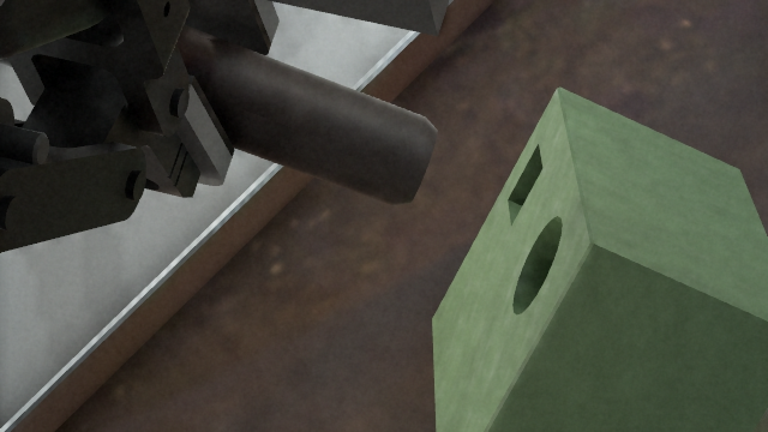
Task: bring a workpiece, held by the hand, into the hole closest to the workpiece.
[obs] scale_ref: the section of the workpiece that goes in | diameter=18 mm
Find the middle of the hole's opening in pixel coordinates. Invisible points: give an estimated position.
(537, 265)
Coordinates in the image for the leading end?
(423, 166)
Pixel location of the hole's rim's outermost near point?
(549, 271)
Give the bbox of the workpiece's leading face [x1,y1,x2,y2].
[407, 126, 438, 206]
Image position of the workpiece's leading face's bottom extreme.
(407, 207)
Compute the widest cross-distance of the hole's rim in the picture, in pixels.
107 px
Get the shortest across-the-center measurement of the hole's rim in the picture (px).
26 px
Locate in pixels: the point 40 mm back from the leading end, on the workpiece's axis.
(223, 92)
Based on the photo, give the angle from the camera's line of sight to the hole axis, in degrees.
76°
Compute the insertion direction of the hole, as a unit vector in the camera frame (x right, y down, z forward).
[0.90, 0.40, 0.16]
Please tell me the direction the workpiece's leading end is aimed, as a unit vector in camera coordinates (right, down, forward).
[0.93, 0.35, 0.10]
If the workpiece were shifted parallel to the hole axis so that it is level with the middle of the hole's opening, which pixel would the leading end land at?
(564, 229)
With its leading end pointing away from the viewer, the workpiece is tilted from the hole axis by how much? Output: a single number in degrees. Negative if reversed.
-4
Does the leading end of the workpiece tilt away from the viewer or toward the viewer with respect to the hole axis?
Toward
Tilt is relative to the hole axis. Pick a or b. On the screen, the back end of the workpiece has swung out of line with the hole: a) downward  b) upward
a
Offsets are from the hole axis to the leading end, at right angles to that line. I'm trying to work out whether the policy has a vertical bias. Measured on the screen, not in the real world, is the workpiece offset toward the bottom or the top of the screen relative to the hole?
Top
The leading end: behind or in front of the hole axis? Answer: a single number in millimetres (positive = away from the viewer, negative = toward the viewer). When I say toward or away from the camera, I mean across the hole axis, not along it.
-7.9
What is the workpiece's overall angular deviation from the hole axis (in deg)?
5°
